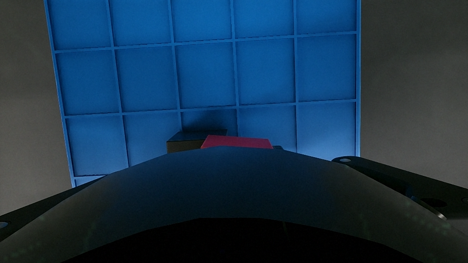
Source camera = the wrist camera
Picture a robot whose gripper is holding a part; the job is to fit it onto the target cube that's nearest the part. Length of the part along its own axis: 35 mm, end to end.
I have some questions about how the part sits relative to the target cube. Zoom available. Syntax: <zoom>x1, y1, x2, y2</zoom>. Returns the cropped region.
<zoom>120, 53, 330, 263</zoom>
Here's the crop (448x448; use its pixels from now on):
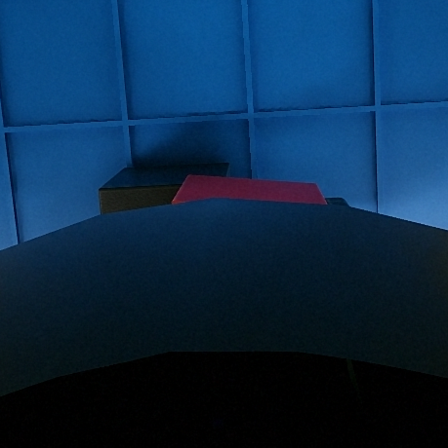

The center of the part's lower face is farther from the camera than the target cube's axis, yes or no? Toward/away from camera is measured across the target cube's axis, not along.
No

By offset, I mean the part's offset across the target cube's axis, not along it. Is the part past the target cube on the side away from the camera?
No
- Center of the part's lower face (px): (248, 241)
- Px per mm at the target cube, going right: 3.6
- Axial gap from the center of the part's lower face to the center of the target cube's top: 2.6 mm
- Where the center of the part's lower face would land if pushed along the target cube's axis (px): (248, 238)

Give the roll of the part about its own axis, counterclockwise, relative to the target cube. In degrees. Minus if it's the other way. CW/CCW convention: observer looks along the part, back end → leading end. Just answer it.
-7

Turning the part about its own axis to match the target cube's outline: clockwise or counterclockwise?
Counterclockwise

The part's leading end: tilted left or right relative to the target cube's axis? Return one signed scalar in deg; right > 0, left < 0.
0
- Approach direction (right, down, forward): [0.02, -0.17, 0.99]
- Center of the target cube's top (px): (165, 246)
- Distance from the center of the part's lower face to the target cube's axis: 23.2 mm
